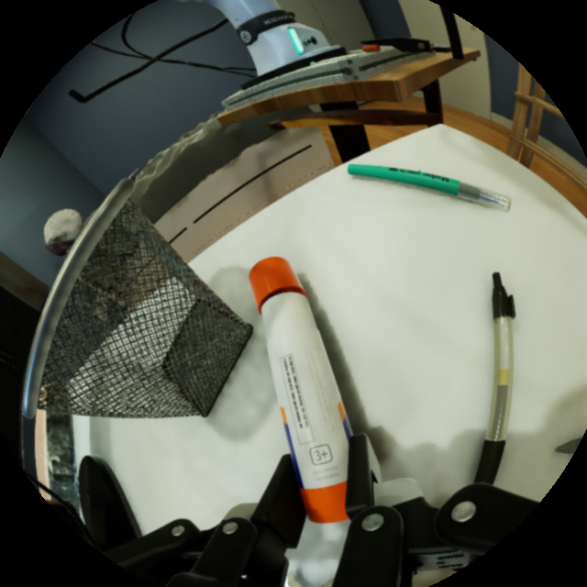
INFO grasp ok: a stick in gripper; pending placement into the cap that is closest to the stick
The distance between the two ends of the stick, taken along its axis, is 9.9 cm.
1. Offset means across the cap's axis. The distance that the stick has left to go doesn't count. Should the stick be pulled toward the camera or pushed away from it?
pushed

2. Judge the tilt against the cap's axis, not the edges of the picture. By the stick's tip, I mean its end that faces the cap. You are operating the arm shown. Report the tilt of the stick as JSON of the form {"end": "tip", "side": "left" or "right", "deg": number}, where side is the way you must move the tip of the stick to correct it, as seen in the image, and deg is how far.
{"end": "tip", "side": "left", "deg": 7}

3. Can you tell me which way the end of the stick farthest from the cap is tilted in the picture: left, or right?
Left

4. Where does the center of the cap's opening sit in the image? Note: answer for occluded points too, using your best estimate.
[282, 303]

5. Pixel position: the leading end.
[285, 307]

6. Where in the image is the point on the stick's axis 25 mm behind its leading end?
[296, 351]

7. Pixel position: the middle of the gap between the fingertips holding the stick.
[331, 462]

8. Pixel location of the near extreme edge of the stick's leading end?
[279, 294]

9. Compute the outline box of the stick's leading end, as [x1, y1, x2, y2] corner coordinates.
[261, 292, 308, 321]

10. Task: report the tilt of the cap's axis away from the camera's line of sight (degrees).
55

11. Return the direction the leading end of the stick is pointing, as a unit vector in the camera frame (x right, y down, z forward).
[-0.23, -0.76, 0.61]

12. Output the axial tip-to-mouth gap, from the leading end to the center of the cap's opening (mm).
4.8

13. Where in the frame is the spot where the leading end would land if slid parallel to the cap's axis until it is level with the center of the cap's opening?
[282, 300]

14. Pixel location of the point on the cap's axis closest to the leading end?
[285, 310]

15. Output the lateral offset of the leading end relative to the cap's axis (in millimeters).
2.8
